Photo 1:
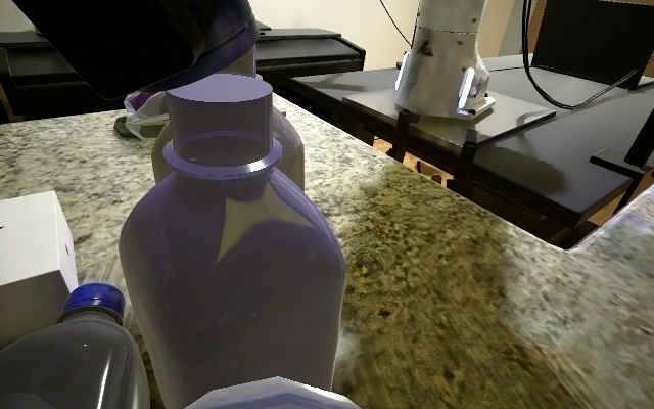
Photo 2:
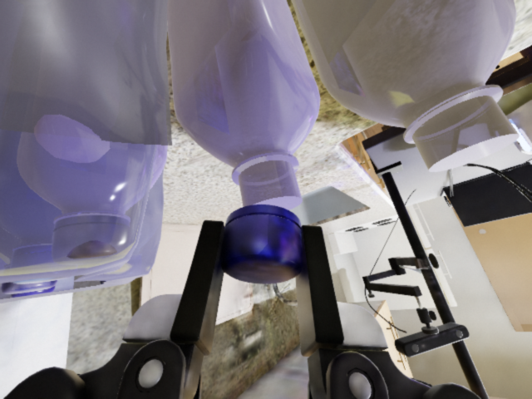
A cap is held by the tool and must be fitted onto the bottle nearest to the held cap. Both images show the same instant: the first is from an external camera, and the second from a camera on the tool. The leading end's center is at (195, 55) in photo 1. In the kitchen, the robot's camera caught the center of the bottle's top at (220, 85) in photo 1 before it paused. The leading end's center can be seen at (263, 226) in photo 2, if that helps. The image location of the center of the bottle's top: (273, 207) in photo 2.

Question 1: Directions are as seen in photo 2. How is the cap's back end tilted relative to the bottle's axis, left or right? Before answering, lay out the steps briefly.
Leading end at (263, 226)
10 mm back along its center line: (262, 249)
If it were straight, that would be at (268, 251)
The difference has a component of 4.9 px left
At about 2.58 px/mm, that's 4.9 / 2.58 = 1.9 mm
Its back end leans asin(1.9 / 10) = 11° that way, so its leading end points right
Final answer: Left
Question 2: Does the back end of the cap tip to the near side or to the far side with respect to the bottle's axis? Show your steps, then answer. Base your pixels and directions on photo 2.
If it were straight, the cap would be seen about 79° from end-on
It's seen about 59° from end-on
Its back end leans 79 - 59 = 20° to the near side, so its leading end points to the far side
Final answer: Near side
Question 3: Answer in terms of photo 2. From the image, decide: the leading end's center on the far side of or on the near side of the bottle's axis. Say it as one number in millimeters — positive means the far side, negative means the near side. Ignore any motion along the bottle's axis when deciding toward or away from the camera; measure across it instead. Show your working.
Photo 2: leading end at (263, 226), bottle at (273, 207)
Photo 1: leading end at (195, 55), bottle at (220, 85)
Let g be the gap along the axis, d the offset away from photo 2's camera, and s the offset to the right in photo 2
s ≈ -5.8 mm
In photo 2 it looks 6.7 mm out along the axis: 0.96 g + 0.27 d + 0.01 s = 6.7
In photo 1 it looks -4.7 mm across the axis (right is positive): 0.98 d + 0.21 s = -4.7
Solving: g = 8.0 mm, d = -3.6 mm
Final answer: -3.6
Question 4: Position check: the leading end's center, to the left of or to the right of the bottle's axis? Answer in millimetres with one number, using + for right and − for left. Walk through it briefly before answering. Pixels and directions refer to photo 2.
Leading end at (263, 226), bottle at (273, 207)
Gap along the axis ≈ 8.1 mm
Pushed straight on, it lands at (259, 208)
Its miss has a component of 13.5 px left
Scale that way ≈ 2.32 px/mm
Offset = 13.5 / 2.32 = 5.8 mm
Final answer: -5.8
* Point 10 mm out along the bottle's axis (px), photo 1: (216, 42)
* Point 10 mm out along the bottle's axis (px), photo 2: (278, 229)
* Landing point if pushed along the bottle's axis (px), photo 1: (200, 91)
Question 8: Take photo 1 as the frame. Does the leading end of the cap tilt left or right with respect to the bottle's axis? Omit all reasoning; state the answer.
Right
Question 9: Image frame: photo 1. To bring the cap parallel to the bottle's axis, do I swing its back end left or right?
Right
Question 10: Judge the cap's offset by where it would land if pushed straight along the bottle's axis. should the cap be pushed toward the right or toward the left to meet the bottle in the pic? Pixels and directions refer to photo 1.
toward the right
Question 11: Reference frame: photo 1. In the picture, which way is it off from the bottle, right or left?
left
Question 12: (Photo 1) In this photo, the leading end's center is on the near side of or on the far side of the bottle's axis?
Near side
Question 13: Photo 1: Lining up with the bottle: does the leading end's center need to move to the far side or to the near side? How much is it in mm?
4.8 mm to the far side
